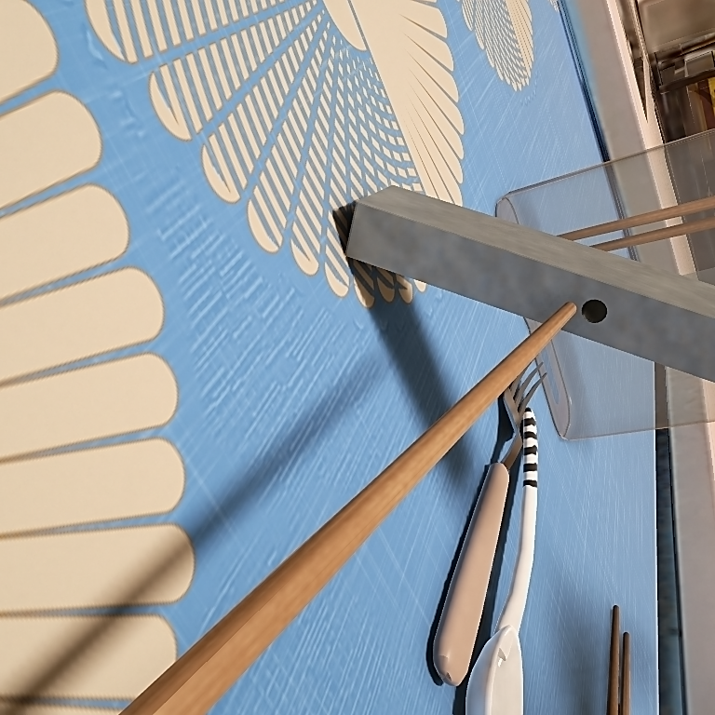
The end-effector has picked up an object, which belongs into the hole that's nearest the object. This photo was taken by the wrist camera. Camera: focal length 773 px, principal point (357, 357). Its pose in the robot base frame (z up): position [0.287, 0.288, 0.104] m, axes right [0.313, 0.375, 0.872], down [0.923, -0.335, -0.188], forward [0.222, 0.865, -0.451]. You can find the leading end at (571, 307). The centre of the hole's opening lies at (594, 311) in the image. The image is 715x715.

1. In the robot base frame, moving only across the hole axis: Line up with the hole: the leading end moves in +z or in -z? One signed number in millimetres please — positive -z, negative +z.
-4.9

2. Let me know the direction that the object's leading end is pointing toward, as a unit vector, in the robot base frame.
[-0.01, 0.98, 0.20]

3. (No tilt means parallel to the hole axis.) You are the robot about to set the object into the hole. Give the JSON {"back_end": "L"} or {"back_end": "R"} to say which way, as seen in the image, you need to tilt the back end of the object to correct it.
{"back_end": "R"}

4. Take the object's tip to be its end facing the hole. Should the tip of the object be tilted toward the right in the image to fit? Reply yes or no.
no

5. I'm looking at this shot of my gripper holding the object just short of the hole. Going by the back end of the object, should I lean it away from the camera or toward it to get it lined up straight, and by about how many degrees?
Toward the camera, 6.5°

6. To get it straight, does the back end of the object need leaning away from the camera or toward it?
Toward the camera

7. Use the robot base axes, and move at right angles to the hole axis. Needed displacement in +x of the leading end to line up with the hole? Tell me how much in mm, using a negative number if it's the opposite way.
+3.6

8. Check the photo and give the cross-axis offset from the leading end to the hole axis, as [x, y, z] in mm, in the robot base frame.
[3.6, 0.0, 4.9]

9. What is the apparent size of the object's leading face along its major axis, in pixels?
14 px

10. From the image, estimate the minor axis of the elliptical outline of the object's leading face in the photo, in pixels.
13 px

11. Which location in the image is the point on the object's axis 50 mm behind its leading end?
(497, 381)

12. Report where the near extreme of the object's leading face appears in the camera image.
(573, 301)

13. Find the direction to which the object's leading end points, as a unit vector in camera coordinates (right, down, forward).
[0.54, -0.38, 0.76]

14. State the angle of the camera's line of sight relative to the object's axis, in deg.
26.6°

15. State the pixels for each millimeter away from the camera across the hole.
3.5

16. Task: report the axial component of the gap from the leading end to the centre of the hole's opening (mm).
4.2 mm

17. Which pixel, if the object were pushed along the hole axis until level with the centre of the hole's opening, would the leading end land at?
(573, 302)

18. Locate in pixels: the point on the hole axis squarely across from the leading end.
(592, 315)

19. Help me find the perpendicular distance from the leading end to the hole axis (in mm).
6.1 mm
